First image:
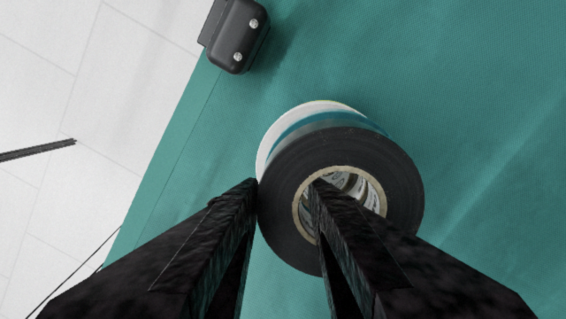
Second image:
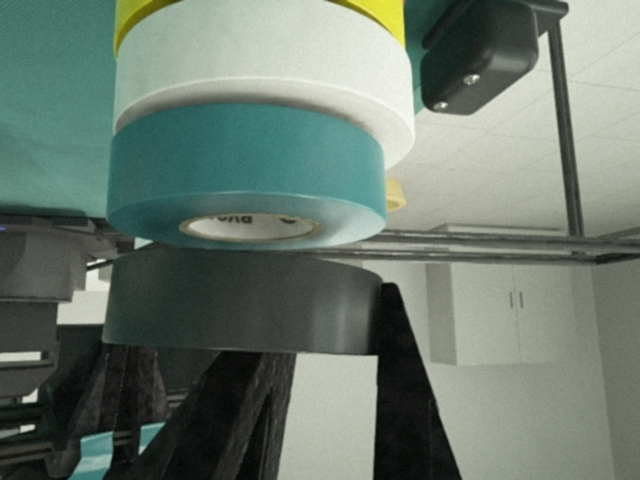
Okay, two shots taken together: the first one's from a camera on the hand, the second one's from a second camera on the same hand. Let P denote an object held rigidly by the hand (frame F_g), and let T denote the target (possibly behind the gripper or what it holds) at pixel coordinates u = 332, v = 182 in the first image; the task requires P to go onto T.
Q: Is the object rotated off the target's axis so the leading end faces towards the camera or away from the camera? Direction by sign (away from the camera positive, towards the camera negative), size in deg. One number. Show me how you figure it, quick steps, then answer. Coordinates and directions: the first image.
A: If it were straight, the object would be seen about 21° from end-on
It's seen about 25° from end-on
Its back end leans 25 - 21 = 4° away from the camera, so its leading end points towards the camera
Final answer: -4
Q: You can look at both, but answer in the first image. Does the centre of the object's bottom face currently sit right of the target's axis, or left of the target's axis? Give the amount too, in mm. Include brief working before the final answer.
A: Leading end at x=333, y=190, target at x=332, y=182
Gap along the axis ≈ 11.6 mm
Pushed straight on, it lands at x=331, y=182
Its miss has a component of 1.0 px left
Scale that way ≈ 2.03 px/mm
Offset = 1.0 / 2.03 = 0.5 mm
Final answer: 0.5 mm left
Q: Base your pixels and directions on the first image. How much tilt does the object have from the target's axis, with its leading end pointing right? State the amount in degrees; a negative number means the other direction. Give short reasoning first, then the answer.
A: Leading end at x=333, y=190
10 mm back along its center line: x=336, y=200
If it were straight, that would be at x=334, y=199
The difference has a component of 0.9 px right
At about 2.37 px/mm, that's 0.9 / 2.37 = 0.4 mm
Its back end leans asin(0.4 / 10) = 2° that way, so its leading end points left
Final answer: -2
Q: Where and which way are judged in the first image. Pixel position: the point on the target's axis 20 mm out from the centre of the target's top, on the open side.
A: x=335, y=197
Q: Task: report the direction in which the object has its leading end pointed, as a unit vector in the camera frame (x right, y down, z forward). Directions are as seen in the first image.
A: [0.05, -0.30, 0.95]
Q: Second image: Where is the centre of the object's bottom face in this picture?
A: x=253, y=274
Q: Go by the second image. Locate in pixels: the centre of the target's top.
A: x=252, y=230
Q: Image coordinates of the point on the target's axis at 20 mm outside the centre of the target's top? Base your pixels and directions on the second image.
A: x=251, y=306
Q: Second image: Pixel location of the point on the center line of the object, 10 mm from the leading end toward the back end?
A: x=250, y=313
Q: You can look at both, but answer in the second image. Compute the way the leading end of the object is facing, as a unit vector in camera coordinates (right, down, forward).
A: [0.05, -0.98, 0.21]
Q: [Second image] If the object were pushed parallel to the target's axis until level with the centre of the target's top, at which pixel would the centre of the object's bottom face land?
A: x=253, y=230
